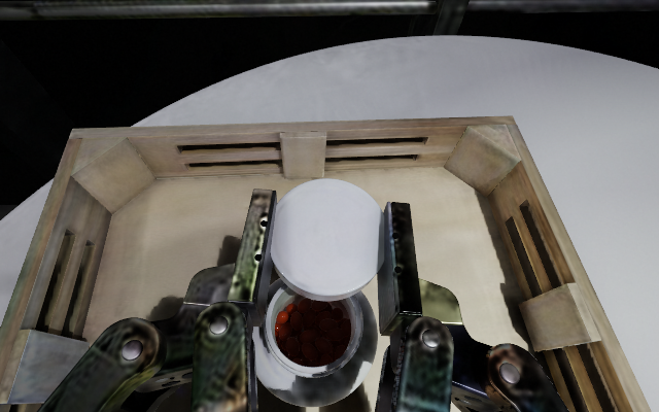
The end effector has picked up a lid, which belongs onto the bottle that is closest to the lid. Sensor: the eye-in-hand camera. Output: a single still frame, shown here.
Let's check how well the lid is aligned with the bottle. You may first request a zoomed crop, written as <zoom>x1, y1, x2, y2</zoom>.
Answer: <zoom>140, 50, 470, 380</zoom>
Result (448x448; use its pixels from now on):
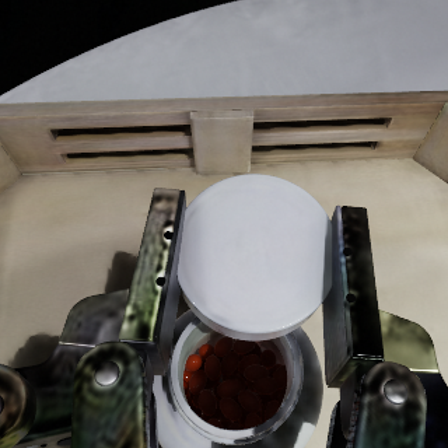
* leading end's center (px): [253, 261]
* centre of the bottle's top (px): [236, 364]
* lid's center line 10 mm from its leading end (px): [256, 249]
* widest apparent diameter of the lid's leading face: 154 px
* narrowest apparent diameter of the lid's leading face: 148 px
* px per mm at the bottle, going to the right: 3.8
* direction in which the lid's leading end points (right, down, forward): [-0.07, 0.39, 0.92]

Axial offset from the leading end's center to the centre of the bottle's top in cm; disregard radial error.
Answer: Unclear from nearly end-on: about 1.00 to 2.40 cm. A side view would settle it.
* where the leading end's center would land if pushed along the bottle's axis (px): [251, 283]

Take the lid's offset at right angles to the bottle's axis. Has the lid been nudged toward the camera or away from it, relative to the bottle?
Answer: Away from it

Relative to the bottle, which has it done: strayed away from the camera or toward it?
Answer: away

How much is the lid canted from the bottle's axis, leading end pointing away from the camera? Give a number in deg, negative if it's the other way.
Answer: 6

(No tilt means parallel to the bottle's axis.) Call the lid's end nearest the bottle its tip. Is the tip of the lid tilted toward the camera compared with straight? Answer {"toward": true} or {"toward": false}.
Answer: {"toward": false}
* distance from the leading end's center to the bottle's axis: 2.31 cm
